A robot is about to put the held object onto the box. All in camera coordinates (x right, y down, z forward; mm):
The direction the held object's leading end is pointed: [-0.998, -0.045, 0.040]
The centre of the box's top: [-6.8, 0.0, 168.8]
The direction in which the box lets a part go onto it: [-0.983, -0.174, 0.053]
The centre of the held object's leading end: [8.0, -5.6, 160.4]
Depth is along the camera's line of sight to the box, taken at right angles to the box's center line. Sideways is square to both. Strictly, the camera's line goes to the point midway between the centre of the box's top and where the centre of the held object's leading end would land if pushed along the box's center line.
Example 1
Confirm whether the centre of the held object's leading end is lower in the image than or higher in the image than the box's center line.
Higher
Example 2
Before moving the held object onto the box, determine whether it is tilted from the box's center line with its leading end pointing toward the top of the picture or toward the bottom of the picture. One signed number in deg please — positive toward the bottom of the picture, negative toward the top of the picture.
+7
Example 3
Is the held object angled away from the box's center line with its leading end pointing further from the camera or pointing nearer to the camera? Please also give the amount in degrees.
Nearer, 1 degree
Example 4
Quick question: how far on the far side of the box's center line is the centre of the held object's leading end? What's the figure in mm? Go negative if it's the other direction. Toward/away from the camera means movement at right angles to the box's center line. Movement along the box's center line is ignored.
-7.5
